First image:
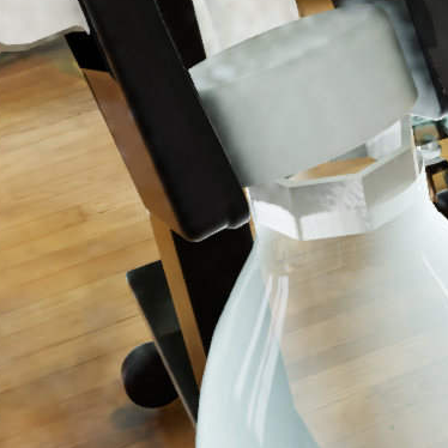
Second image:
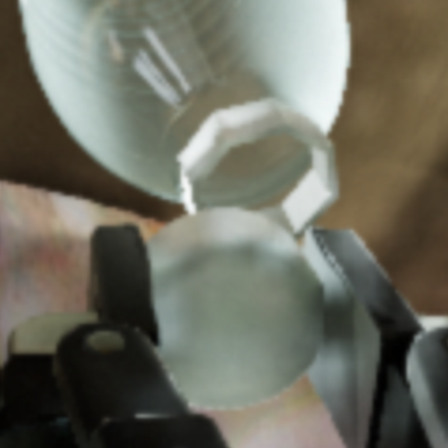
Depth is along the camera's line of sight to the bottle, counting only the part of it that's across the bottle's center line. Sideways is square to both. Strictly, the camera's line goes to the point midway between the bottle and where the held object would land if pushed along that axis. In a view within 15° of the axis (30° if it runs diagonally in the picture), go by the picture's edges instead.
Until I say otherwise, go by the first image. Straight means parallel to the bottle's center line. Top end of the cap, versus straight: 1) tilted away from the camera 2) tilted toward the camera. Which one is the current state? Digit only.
1

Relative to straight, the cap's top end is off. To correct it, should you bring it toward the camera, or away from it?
toward

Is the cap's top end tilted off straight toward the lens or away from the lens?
Away from the lens, 11.2 degrees.

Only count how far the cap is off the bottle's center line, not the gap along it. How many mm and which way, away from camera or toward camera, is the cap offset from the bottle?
15 mm toward the camera.

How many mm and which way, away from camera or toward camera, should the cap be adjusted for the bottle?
15 mm away from the camera.

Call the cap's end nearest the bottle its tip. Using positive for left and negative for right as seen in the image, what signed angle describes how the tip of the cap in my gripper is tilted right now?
-9.8°

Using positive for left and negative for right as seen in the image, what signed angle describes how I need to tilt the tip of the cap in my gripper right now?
9.8°

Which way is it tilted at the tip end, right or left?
right

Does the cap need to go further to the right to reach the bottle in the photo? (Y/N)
Y

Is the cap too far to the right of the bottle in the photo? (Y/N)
N
